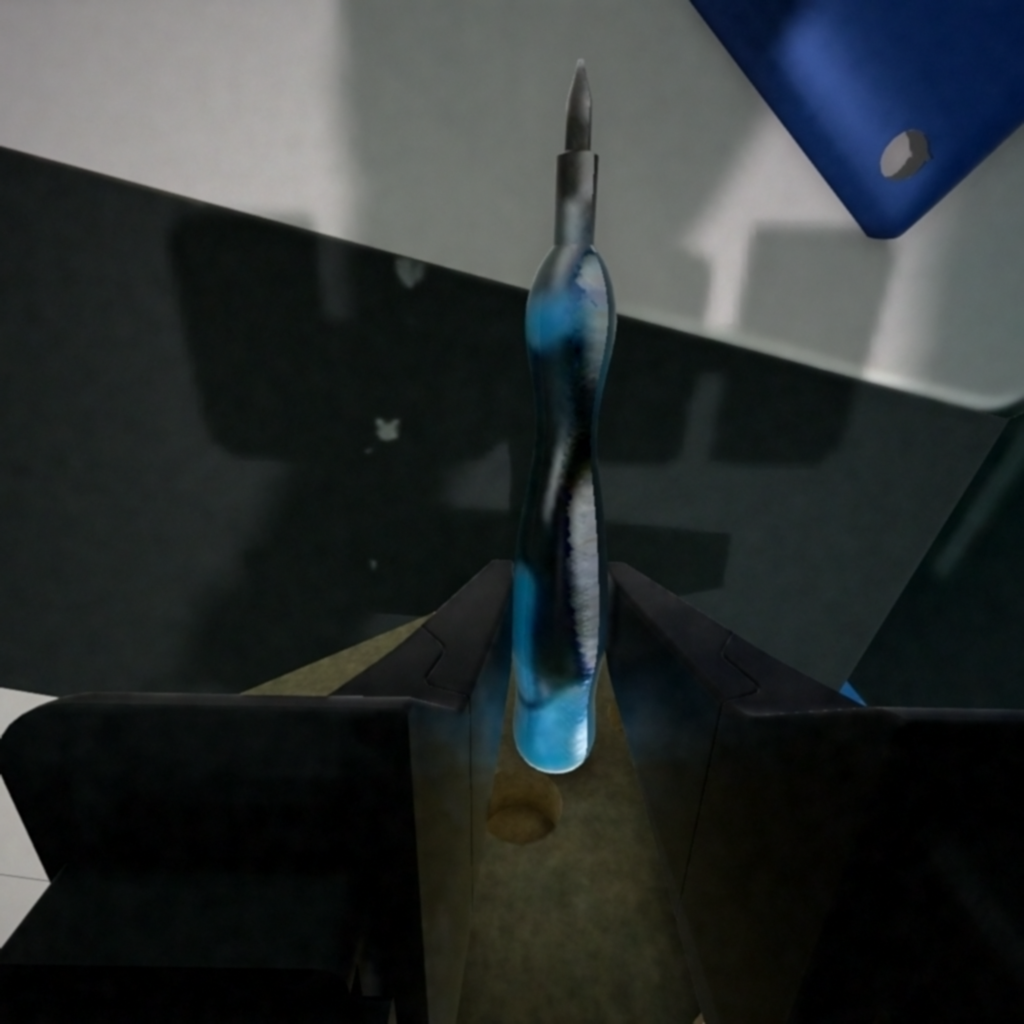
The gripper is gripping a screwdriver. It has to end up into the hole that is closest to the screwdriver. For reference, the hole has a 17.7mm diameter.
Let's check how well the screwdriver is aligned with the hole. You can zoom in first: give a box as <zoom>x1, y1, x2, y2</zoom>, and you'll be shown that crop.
<zoom>340, 450, 810, 920</zoom>
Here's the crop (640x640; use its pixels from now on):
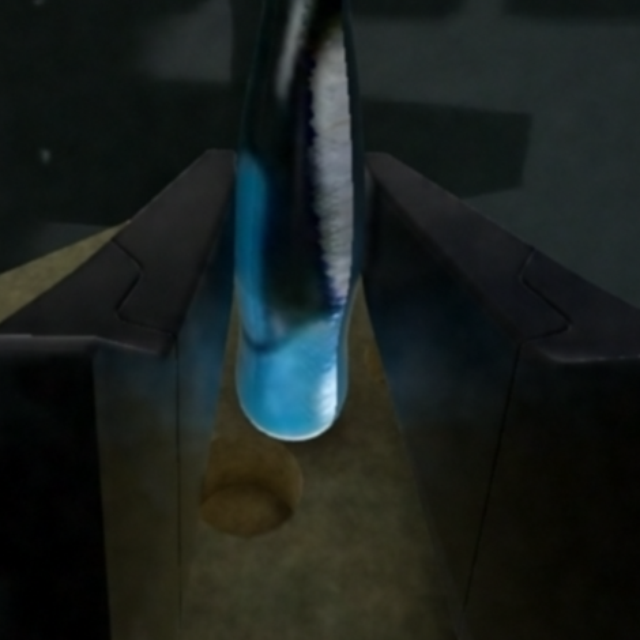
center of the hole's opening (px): (244, 480)
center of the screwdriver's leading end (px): (289, 410)
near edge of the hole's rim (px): (242, 536)
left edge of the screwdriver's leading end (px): (244, 408)
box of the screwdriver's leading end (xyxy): [244, 377, 335, 447]
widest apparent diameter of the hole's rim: 117 px
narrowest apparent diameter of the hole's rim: 104 px
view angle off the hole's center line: 37°
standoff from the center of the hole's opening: 7 mm
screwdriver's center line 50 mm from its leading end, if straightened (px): (296, 129)
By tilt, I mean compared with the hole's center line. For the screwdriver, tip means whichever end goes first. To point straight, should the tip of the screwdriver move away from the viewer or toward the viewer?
away
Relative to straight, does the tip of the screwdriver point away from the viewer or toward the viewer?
toward
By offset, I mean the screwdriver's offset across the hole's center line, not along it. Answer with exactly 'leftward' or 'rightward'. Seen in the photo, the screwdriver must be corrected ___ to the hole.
leftward
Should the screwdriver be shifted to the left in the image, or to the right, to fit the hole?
It should be shifted to the left.
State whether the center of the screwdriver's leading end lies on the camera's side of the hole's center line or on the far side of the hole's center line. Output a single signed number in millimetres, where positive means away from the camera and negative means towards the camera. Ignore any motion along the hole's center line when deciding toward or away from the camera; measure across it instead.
7
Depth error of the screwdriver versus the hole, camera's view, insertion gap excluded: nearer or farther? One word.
farther
